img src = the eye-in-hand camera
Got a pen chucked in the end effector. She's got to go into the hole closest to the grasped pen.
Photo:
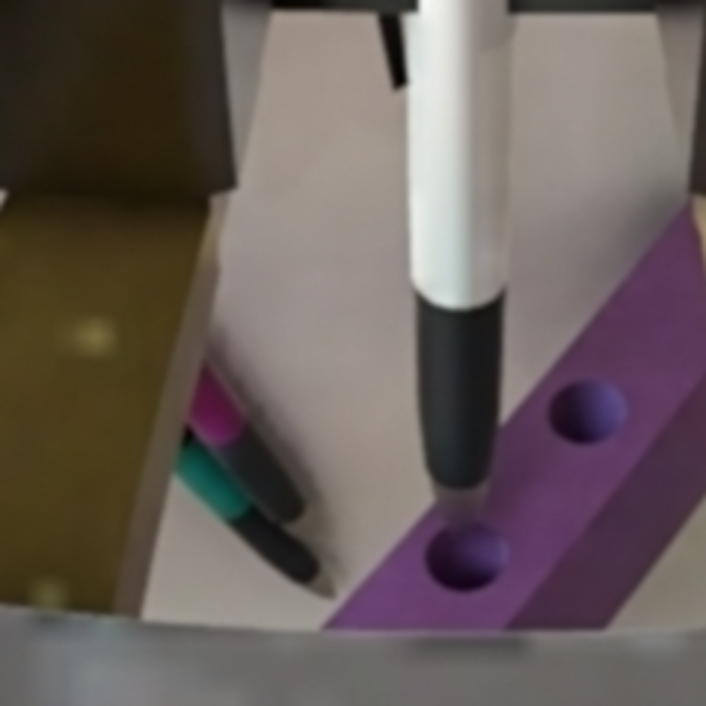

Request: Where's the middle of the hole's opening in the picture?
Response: [465, 556]
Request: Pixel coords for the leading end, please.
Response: [458, 534]
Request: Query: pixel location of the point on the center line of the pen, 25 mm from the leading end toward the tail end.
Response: [459, 429]
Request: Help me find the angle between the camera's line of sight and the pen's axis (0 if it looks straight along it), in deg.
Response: 34
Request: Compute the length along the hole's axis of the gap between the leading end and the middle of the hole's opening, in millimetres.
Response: 7.0
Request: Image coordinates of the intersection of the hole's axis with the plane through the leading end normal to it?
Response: [459, 535]
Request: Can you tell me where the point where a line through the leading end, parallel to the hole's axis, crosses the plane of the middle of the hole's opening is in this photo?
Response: [464, 555]
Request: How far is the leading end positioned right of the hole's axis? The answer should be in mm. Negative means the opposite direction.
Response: -0.1
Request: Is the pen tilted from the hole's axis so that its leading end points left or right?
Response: left
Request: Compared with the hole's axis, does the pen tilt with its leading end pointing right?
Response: no
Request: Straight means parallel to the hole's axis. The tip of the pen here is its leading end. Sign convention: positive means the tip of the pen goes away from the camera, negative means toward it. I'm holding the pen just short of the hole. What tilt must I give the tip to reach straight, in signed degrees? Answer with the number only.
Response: 5
